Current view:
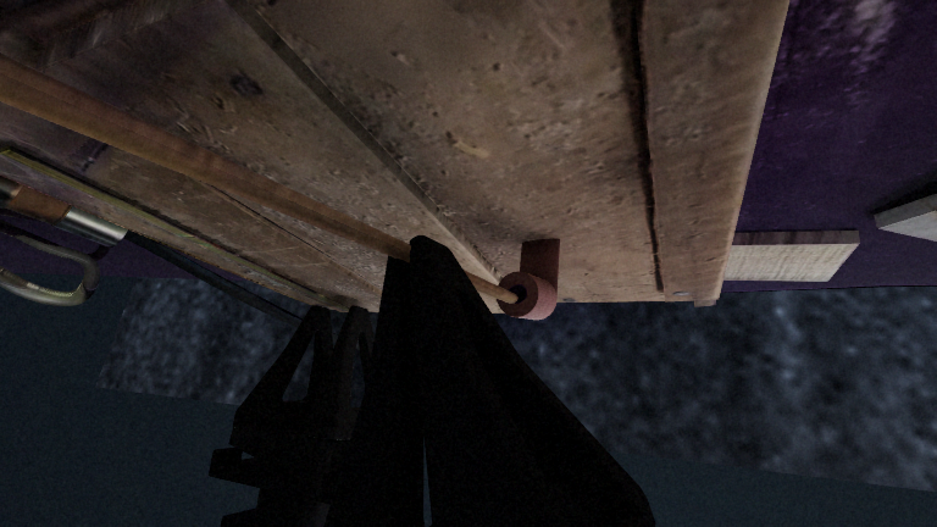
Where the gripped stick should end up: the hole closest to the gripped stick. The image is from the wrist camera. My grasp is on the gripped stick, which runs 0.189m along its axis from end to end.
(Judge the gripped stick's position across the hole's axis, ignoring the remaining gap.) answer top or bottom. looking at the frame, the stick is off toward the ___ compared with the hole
bottom
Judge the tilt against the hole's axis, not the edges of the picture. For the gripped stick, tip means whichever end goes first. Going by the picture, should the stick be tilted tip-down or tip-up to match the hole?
tip-up
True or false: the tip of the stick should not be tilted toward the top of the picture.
False
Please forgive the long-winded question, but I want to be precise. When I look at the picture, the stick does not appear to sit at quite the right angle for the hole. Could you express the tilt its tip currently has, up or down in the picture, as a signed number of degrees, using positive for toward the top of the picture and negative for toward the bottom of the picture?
-4°
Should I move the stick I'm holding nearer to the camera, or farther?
I should move it nearer.
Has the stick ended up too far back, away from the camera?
Yes
